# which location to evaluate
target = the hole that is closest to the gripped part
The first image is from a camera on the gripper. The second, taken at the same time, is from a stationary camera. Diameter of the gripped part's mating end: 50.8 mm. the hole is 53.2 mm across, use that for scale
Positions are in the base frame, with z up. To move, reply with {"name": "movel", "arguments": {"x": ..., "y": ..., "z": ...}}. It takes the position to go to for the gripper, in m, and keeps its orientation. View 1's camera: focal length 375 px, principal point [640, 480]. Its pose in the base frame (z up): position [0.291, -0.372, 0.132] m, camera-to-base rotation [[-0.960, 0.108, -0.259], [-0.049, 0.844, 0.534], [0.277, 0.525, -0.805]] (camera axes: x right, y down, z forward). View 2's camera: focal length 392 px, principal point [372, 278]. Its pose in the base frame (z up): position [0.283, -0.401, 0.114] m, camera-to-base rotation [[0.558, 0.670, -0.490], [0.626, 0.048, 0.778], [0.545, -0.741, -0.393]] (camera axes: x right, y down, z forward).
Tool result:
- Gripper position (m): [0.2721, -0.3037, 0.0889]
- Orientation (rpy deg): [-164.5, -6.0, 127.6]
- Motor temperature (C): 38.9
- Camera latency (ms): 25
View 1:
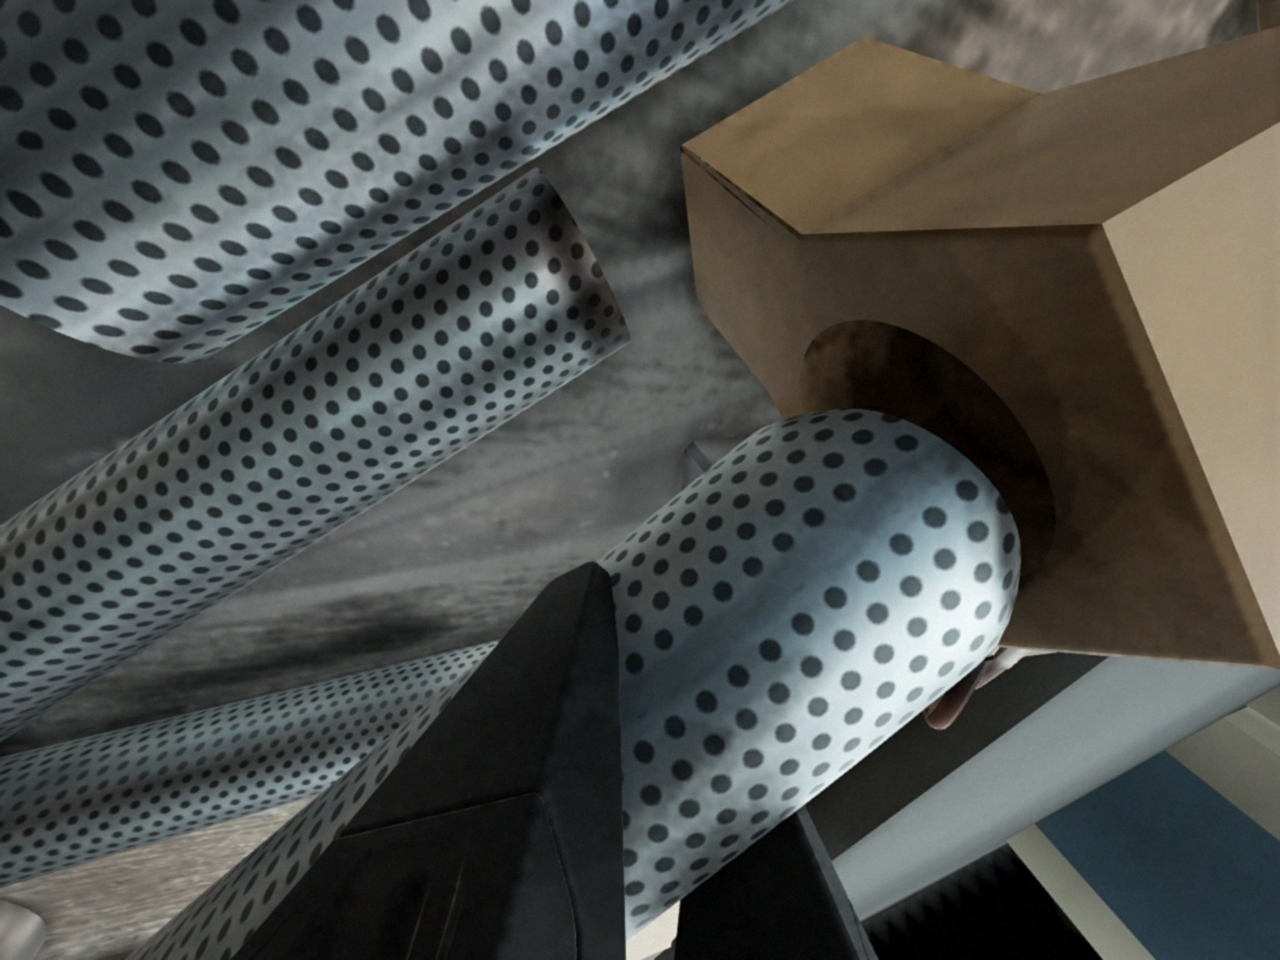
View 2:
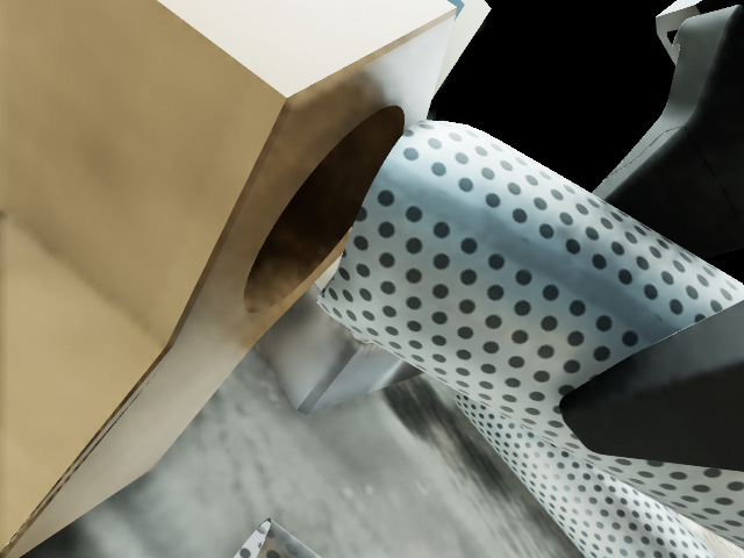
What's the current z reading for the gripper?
0.0889 m
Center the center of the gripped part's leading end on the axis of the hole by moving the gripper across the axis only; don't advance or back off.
{"name": "movel", "arguments": {"x": 0.2737, "y": -0.3066, "z": 0.0831}}
